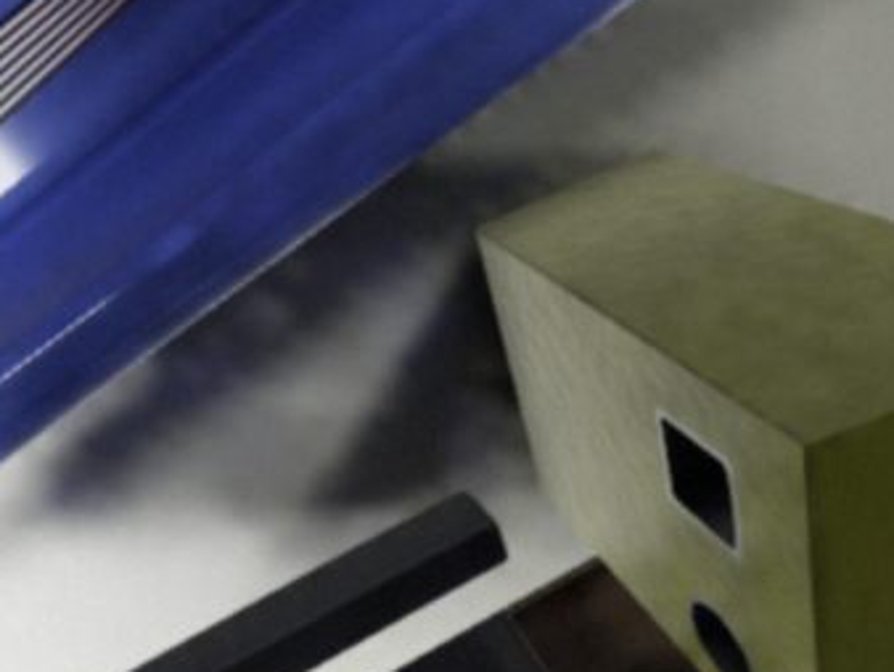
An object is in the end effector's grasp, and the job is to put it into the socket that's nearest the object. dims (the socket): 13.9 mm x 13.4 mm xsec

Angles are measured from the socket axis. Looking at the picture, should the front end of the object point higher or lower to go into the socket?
lower

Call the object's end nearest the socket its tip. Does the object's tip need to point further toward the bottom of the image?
Yes

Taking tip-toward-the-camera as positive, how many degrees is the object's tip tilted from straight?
-2 degrees

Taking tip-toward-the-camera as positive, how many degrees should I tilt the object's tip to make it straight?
2 degrees

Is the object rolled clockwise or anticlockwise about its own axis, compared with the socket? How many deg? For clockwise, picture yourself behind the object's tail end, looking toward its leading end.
Clockwise, 7°

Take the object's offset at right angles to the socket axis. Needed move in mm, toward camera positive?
7 mm

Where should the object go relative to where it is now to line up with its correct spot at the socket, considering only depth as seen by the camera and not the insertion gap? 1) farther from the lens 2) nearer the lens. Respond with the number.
2
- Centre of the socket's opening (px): [698, 483]
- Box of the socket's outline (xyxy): [660, 414, 738, 554]
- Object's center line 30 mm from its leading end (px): [298, 629]
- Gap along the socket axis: 0.024 m
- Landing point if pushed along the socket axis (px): [659, 453]
